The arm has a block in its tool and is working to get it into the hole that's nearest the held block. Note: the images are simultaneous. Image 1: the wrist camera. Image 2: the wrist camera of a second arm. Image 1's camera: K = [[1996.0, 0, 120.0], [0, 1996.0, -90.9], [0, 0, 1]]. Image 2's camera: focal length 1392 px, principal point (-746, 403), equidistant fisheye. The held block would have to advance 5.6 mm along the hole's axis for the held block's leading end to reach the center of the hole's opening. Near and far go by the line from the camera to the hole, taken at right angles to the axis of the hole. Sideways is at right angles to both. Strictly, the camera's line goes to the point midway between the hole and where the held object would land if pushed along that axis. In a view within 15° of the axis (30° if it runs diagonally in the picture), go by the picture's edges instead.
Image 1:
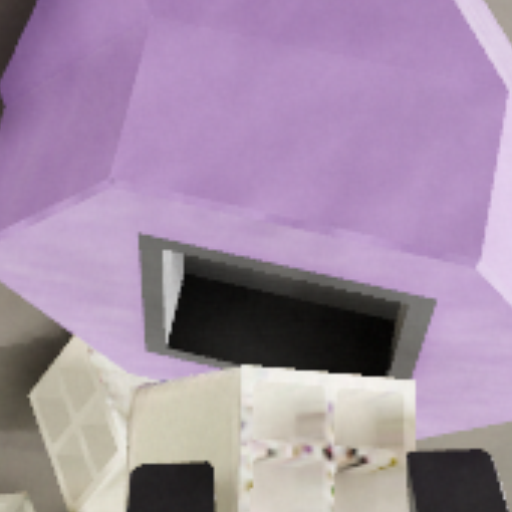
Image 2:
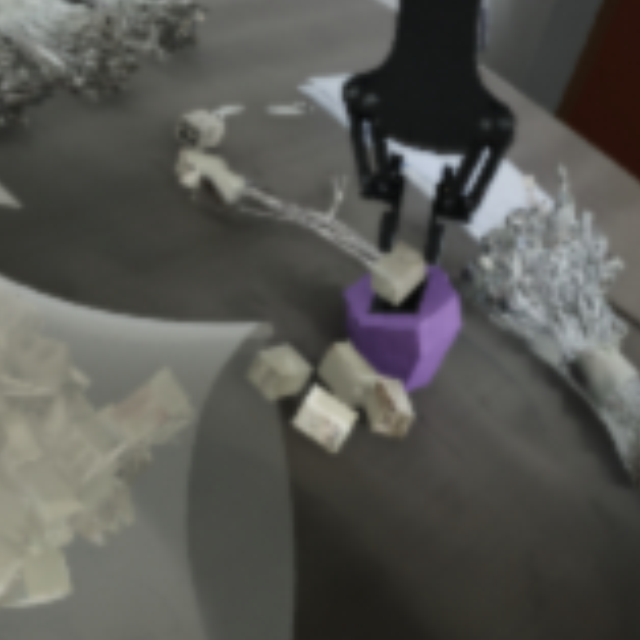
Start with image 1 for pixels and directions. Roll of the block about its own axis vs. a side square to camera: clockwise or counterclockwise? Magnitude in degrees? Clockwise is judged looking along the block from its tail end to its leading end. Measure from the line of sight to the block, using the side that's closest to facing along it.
Clockwise, 28°
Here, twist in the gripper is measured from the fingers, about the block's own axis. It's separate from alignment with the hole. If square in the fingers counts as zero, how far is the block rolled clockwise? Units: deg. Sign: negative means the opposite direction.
26
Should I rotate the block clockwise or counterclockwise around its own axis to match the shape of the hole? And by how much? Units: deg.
Counterclockwise, 27°
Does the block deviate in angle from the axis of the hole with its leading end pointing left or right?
Left
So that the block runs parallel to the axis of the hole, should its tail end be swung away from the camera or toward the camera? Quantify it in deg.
Toward, 11°
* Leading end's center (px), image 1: (266, 383)
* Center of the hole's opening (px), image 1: (278, 327)
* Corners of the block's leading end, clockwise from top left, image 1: (129, 384), (241, 365), (415, 380), (288, 398)
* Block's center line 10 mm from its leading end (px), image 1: (264, 494)
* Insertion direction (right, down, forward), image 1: [0.24, -0.85, 0.48]
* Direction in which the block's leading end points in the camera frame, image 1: [0.04, -0.95, 0.32]
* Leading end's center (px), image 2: (398, 283)
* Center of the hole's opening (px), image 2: (399, 293)
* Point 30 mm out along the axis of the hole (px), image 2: (390, 239)
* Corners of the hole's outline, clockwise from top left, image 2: (385, 276), (425, 277), (414, 311), (372, 310)
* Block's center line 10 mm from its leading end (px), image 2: (398, 268)
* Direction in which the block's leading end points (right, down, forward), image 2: [0.55, 0.63, 0.55]
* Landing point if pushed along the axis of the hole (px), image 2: (399, 293)
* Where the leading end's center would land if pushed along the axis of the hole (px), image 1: (278, 326)
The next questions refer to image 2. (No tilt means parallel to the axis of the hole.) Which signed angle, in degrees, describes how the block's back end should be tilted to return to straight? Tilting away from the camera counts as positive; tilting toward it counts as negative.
+14°
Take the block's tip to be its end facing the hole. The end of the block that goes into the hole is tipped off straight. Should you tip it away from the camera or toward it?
toward
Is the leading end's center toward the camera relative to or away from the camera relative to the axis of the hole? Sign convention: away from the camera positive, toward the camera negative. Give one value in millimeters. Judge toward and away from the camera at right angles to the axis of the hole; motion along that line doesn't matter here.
0.5
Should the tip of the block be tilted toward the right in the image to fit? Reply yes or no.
yes
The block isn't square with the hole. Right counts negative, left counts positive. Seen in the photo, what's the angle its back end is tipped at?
-7°
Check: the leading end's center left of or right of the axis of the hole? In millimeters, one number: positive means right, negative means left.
0.2
